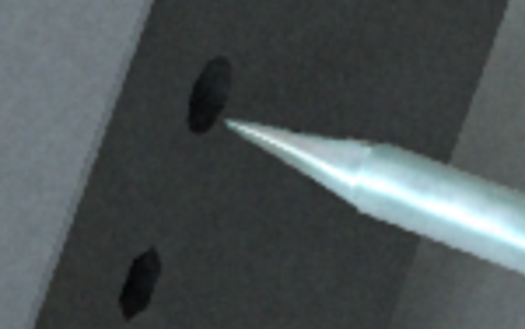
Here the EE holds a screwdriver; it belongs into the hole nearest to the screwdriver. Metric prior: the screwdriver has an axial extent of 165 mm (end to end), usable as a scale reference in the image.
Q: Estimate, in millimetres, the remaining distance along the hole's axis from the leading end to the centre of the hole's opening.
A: 3 mm

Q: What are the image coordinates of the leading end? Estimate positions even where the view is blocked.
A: (241, 127)

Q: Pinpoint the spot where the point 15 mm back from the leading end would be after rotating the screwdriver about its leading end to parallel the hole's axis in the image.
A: (408, 187)

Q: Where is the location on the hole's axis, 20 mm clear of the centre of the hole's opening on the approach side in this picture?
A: (431, 174)

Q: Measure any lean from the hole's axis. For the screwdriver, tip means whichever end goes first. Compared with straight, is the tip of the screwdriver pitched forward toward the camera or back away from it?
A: The tip is pitched back away from the camera.

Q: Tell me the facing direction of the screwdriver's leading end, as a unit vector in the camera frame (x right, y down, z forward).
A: [-0.75, -0.32, 0.58]

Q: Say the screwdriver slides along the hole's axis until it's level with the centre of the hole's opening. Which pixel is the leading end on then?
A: (204, 114)

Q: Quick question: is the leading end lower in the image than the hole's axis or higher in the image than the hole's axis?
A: lower

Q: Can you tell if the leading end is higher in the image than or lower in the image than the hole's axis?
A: lower

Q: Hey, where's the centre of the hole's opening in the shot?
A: (209, 95)
